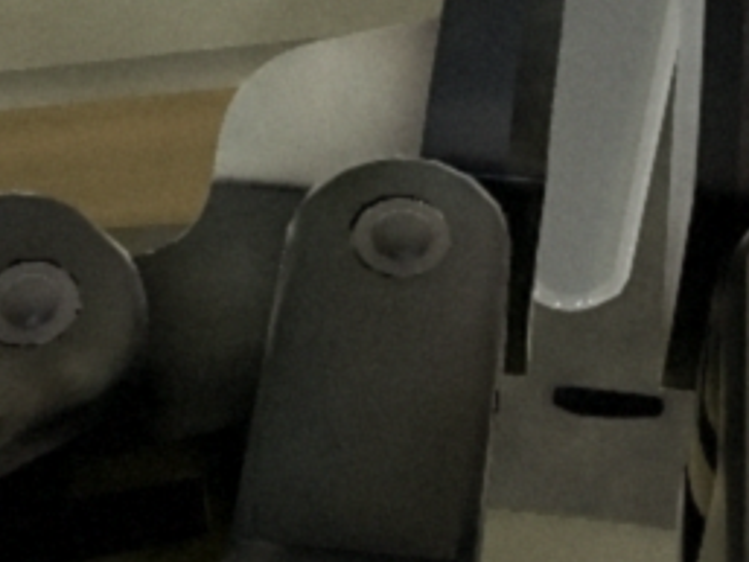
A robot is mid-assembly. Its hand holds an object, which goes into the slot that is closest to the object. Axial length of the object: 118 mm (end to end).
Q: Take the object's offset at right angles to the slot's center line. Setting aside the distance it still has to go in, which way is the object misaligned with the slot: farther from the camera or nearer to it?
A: Nearer

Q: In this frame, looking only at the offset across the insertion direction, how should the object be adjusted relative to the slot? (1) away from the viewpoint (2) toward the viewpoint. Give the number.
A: 1

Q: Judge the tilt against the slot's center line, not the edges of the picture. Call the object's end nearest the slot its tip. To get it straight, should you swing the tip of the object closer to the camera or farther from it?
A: farther

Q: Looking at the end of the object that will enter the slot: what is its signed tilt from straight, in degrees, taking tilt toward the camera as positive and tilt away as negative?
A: 11°

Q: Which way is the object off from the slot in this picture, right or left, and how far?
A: Left, 6.0 mm

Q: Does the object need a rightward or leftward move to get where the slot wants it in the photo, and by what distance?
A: Rightward, 6.0 mm
